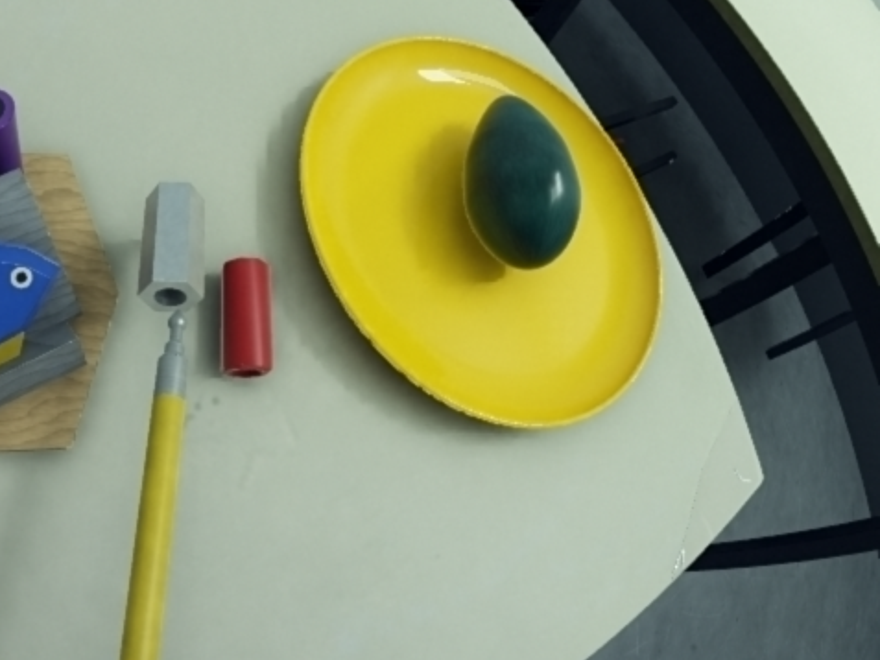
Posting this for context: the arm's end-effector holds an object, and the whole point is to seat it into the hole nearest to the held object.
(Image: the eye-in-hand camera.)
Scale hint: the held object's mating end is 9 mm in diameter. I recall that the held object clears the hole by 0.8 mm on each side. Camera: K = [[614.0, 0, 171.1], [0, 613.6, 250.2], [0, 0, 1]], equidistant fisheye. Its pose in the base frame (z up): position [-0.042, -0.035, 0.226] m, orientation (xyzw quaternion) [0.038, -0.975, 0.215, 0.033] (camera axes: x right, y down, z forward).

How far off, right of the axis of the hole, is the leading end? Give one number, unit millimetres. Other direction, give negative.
2.9
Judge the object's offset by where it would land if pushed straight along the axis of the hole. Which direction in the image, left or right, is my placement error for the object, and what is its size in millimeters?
Right, 2.9 mm
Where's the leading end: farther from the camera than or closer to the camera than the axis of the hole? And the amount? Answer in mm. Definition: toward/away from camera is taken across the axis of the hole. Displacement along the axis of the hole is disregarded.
Closer, 2.5 mm
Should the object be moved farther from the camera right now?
Yes
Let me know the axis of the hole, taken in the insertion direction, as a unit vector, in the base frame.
[0.00, -0.98, -0.21]
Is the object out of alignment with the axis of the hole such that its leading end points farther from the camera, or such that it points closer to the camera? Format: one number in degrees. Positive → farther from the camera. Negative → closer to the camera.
1
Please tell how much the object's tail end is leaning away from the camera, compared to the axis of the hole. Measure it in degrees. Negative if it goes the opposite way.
-1
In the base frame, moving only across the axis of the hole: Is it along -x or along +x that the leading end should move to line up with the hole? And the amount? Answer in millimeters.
+x, 2.7 mm
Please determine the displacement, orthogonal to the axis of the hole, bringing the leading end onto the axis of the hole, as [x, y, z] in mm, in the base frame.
[2.7, 0.6, -2.6]
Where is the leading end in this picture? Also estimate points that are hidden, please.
(179, 310)
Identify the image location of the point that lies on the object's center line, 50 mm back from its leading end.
(161, 468)
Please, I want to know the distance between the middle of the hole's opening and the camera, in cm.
19.2 cm
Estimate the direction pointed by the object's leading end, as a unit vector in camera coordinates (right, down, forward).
[0.10, -0.78, 0.61]
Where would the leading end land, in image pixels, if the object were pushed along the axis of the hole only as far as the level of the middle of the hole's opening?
(179, 293)
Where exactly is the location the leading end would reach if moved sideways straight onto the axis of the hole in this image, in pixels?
(169, 314)
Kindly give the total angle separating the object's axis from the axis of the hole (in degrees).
4°
